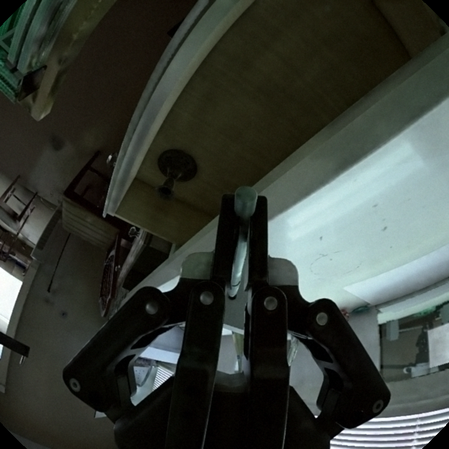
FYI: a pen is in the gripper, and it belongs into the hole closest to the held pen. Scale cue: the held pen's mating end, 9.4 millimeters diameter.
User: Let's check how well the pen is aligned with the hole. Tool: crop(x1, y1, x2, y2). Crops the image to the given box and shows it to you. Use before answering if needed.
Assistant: crop(170, 240, 270, 340)
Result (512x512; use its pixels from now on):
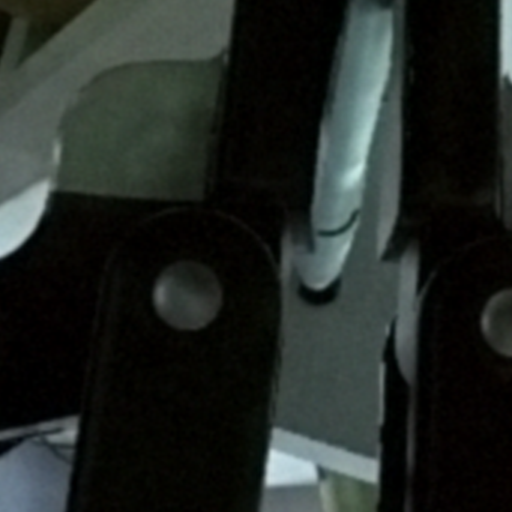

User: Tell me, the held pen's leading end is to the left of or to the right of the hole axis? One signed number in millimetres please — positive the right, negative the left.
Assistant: -0.6

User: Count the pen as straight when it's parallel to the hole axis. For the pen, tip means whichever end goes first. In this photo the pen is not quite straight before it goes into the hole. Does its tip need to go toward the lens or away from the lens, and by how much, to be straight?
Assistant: Toward the lens, 4°

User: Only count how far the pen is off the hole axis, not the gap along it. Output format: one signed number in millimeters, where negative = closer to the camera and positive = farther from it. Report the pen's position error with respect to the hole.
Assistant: -2.9

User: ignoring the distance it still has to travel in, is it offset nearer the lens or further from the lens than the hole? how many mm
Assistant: nearer the lens, 2.9 mm

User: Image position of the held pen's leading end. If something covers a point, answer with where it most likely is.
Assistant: x=316, y=274

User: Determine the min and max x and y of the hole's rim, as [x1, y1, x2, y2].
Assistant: [294, 261, 341, 305]

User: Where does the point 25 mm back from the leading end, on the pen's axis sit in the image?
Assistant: x=321, y=245

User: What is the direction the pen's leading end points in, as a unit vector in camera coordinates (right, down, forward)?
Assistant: [0.00, 0.53, 0.85]

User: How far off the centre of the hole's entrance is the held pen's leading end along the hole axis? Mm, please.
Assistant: 15.5 mm

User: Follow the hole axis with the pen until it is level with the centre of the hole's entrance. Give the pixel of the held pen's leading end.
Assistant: x=313, y=295

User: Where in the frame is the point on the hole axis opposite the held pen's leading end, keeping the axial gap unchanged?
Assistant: x=321, y=262
